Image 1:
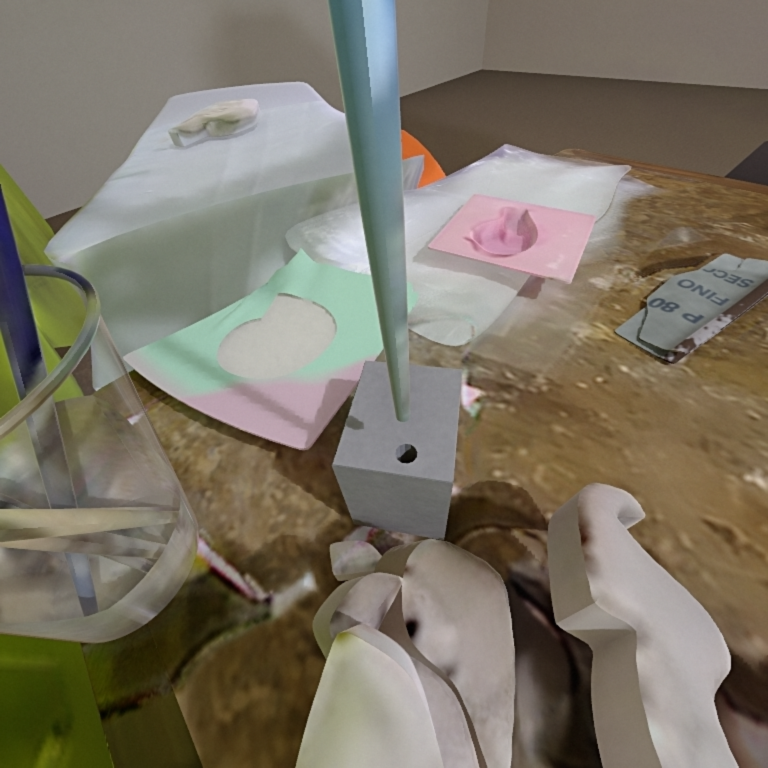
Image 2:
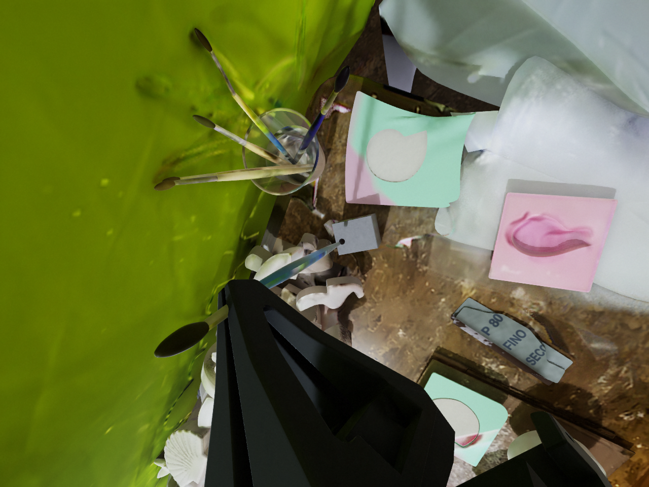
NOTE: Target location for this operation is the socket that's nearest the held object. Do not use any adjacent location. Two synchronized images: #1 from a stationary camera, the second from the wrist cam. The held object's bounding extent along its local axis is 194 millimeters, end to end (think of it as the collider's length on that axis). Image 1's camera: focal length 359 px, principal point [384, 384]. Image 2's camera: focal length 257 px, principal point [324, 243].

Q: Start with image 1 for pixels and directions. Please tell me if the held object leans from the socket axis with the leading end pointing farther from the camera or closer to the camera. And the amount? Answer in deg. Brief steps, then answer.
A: Leading end at [403, 416]
50 mm back along its center line: [384, 201]
If it were straight, that would be at [390, 202]
The difference has a component of 1.5 px farther from the camera
At about 3.09 px/mm, that's 1.5 / 3.09 = 0.5 mm
Its back end leans asin(0.5 / 50) = 1° that way, so its leading end points closer to the camera
Answer: 1° closer

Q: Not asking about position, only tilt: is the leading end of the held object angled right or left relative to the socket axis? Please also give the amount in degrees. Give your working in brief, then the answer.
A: Leading end at [403, 416]
50 mm back along its center line: [384, 201]
If it were straight, that would be at [390, 202]
The difference has a component of 6.1 px left
At about 7.28 px/mm, that's 6.1 / 7.28 = 0.8 mm
Its back end leans asin(0.8 / 50) = 1° that way, so its leading end points right
Answer: 1° right

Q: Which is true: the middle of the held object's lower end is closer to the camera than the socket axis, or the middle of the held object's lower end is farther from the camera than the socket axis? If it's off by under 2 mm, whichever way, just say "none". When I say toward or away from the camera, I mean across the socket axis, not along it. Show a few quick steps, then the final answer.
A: Image 1: leading end at [403, 416], socket at [406, 453]
Image 2: leading end at [338, 243], socket at [341, 241]
Let g be the gap along the axis, d the offset away from image 1's camera, and s the offset to the right in image 1
s ≈ -0.3 mm
In image 1 it looks 8.9 mm out along the axis: 0.5 g + 0.87 d = 8.9
In image 2 it looks 3.7 mm out along the axis: 0.25 g - 0.95 d + 0.18 s = 3.7
Solving: g = 16.9 mm, d = 0.5 mm
Answer: none
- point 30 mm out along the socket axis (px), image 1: [402, 382]
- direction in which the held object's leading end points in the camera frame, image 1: [0.09, 0.66, 0.75]
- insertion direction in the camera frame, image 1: [0.07, 0.65, 0.75]
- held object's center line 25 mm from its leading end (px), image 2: [332, 247]
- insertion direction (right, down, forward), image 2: [0.28, -0.15, 0.95]
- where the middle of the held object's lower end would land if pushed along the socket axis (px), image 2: [342, 241]
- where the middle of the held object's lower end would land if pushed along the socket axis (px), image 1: [405, 451]
